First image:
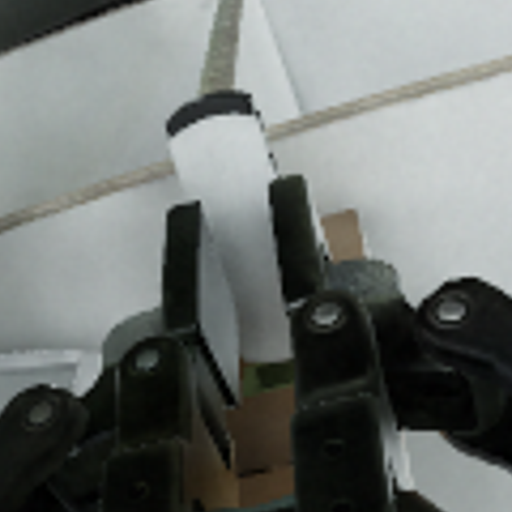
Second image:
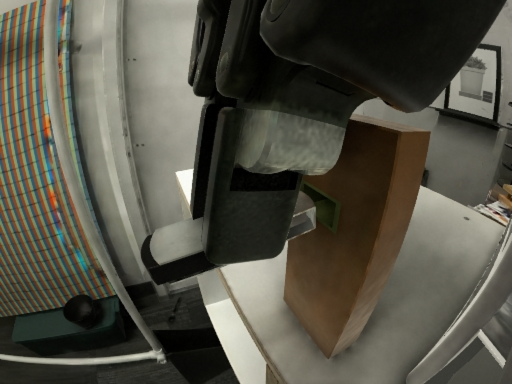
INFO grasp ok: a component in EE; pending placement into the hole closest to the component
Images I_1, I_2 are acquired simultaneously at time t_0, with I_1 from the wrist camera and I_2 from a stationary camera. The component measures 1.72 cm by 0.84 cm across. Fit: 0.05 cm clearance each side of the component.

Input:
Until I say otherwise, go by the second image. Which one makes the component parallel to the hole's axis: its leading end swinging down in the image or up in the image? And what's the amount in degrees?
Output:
Down, 6°
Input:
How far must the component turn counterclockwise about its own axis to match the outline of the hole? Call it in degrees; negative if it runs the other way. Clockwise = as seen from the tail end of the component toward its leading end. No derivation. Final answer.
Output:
0
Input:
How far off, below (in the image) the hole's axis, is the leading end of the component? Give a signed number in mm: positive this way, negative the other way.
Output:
-1.5
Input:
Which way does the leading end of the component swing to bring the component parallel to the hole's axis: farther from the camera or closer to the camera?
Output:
Farther
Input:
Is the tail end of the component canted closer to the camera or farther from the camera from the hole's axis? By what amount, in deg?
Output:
Farther, 4°
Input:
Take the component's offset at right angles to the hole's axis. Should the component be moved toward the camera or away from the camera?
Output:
away from the camera
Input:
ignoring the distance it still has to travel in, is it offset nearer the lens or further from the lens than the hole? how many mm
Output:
nearer the lens, 1.1 mm
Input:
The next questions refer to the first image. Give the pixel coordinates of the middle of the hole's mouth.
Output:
(296, 369)
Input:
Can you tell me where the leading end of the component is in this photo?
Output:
(290, 357)
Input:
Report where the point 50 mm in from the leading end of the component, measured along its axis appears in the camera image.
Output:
(215, 126)
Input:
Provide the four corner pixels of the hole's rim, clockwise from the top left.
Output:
(254, 367), (337, 346), (339, 370), (253, 392)
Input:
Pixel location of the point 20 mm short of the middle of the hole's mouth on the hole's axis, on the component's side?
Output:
(268, 287)
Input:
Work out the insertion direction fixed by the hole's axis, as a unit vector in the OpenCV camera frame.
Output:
[0.30, 0.81, 0.51]
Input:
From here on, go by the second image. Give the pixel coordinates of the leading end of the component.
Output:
(308, 202)
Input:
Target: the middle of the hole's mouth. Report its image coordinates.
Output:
(317, 204)
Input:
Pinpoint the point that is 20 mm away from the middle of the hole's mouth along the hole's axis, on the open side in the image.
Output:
(267, 217)
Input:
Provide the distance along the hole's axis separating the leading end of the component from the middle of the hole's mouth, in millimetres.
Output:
4.1 mm
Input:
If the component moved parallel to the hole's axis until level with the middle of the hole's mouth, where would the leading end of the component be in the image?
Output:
(318, 200)
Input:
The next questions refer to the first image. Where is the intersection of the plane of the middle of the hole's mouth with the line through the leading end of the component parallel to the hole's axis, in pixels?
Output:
(295, 374)
